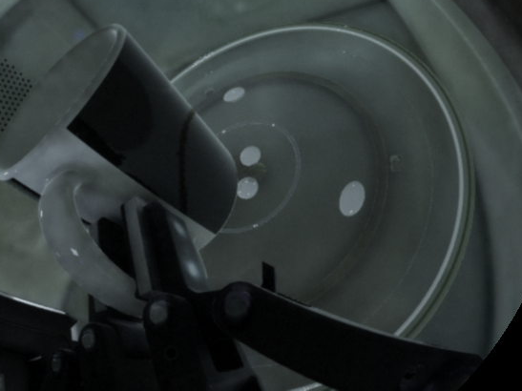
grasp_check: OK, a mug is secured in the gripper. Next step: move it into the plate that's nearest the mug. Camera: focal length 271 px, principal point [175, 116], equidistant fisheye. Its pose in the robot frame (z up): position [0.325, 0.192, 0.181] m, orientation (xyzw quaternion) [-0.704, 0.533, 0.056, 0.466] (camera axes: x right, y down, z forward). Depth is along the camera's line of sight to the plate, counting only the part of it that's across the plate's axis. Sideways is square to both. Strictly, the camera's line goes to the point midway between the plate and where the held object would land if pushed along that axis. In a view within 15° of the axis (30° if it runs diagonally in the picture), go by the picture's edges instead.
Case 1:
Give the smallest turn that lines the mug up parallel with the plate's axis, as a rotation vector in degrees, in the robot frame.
[-1, 0, 0]
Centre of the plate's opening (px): [231, 165]
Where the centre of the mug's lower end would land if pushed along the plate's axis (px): [184, 201]
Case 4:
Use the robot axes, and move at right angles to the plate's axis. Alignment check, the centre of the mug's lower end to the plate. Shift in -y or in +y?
-y
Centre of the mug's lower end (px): [176, 195]
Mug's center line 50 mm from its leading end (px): [119, 151]
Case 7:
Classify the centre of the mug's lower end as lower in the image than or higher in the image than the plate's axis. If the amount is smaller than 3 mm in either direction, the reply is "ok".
Lower
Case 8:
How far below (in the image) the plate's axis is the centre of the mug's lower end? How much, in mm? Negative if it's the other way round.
35
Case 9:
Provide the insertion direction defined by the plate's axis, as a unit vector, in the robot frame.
[0.00, 0.00, -1.00]
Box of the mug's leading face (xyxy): [126, 140, 239, 260]
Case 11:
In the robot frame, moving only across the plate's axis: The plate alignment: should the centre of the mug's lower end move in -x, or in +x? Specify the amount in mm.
+x, 29 mm
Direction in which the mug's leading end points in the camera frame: [0.56, 0.60, 0.57]
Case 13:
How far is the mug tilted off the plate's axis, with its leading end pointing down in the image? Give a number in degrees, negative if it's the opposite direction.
1
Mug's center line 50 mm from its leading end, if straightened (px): [117, 152]
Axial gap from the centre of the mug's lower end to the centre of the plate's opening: 8 mm
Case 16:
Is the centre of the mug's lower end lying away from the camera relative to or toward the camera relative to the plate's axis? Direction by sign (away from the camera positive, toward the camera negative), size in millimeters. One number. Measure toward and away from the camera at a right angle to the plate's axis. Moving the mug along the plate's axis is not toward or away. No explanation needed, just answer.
9
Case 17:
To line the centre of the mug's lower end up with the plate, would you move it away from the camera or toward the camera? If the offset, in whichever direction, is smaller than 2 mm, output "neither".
Toward
